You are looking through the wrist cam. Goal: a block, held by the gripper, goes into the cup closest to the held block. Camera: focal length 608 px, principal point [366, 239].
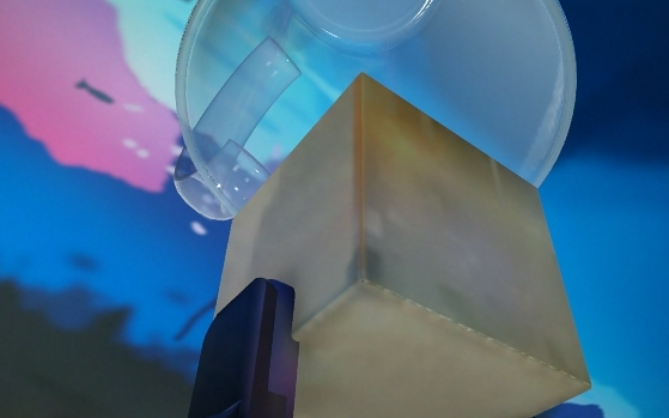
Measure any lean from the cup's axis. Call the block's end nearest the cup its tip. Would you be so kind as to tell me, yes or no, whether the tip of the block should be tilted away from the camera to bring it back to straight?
Yes
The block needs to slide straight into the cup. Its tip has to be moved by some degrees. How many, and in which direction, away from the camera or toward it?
8 degrees, away from the camera.
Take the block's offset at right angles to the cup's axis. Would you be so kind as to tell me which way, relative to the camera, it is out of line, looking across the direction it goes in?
Away from the camera
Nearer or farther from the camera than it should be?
farther
